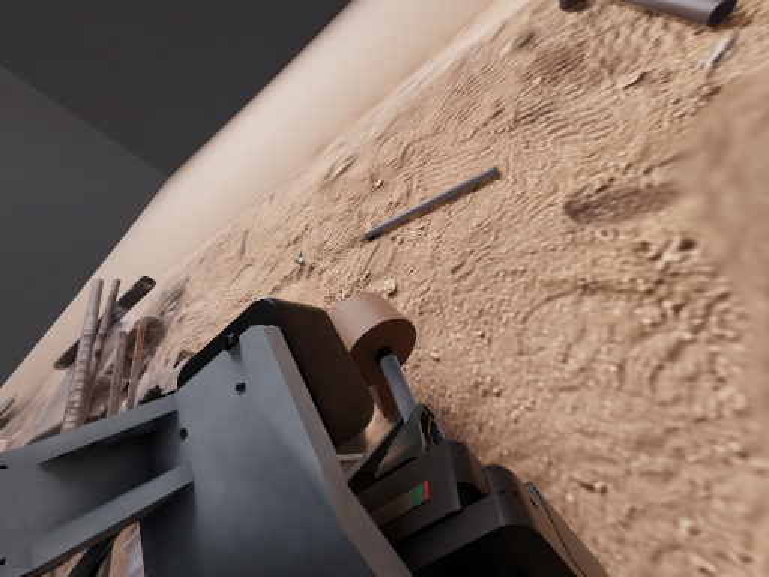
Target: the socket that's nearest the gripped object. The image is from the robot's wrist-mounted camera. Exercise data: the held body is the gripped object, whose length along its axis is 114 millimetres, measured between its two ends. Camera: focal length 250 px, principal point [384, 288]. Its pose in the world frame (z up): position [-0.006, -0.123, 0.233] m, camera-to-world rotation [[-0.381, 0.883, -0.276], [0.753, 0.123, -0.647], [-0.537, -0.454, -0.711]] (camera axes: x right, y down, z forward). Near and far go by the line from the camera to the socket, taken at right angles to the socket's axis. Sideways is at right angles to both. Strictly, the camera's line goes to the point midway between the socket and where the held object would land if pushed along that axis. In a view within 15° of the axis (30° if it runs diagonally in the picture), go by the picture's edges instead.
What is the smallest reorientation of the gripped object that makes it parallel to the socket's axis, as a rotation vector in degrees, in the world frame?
[-1, 0, 15]
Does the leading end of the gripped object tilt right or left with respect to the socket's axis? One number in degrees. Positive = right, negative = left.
15
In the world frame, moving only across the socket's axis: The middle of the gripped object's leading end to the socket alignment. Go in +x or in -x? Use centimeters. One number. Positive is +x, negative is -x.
0.00
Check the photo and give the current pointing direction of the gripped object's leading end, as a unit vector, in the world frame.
[-0.62, -0.79, -0.02]
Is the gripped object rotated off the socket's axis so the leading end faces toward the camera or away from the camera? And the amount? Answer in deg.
toward, 3°
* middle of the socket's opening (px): [383, 354]
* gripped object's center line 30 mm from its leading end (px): [404, 398]
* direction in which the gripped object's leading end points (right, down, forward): [-0.35, -0.64, 0.69]
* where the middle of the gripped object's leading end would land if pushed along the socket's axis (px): [383, 354]
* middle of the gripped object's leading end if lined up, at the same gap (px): [388, 360]
